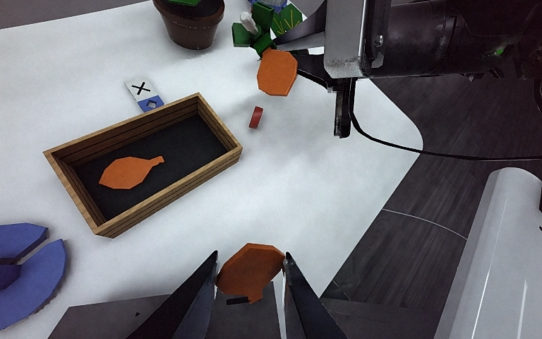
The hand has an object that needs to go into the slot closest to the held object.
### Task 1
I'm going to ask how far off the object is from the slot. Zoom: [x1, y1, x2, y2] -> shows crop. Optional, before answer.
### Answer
[130, 109, 360, 339]
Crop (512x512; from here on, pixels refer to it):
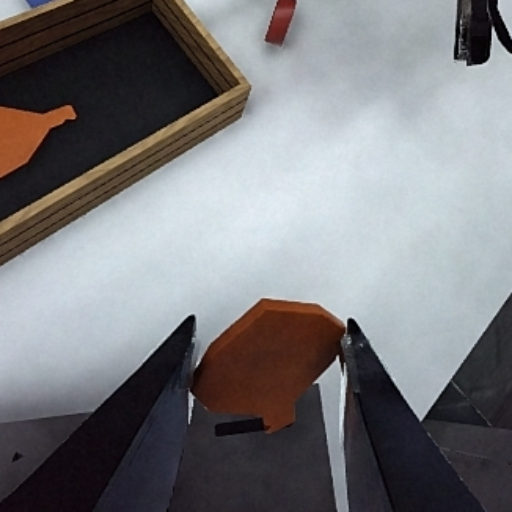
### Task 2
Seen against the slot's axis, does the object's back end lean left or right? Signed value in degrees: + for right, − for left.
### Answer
-2
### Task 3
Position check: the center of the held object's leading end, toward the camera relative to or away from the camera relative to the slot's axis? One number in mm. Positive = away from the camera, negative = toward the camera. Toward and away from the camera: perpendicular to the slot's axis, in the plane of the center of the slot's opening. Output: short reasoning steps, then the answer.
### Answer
Leading end at [279, 422], slot at [253, 425]
Gap along the axis ≈ 21.0 mm
Pushed straight in, it lands at [282, 464]
Its miss has a component of 44.9 px toward the camera
Scale that way ≈ 3.61 px/mm
Offset = 44.9 / 3.61 = 12.4 mm
Answer: -12.4
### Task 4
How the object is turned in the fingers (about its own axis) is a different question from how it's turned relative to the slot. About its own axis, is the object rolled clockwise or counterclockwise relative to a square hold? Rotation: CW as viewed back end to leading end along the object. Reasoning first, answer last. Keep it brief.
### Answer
Across its leading end, its midline runs from [264, 429] to [293, 416]
Square in the fingers, that would run from [263, 422] to [294, 422]
So it's rolled about 22° counterclockwise
Answer: Counterclockwise
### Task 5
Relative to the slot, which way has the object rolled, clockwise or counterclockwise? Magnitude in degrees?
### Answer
Counterclockwise, 15°
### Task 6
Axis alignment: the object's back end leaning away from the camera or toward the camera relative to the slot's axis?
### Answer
Toward
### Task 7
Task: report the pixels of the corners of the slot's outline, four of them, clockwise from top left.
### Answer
[214, 424], [291, 413], [292, 426], [213, 437]
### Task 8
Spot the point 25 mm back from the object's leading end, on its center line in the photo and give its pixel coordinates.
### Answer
[273, 381]
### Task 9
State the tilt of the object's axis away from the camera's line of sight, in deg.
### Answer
19°
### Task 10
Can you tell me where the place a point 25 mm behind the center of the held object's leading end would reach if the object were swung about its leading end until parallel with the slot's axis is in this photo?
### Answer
[274, 362]
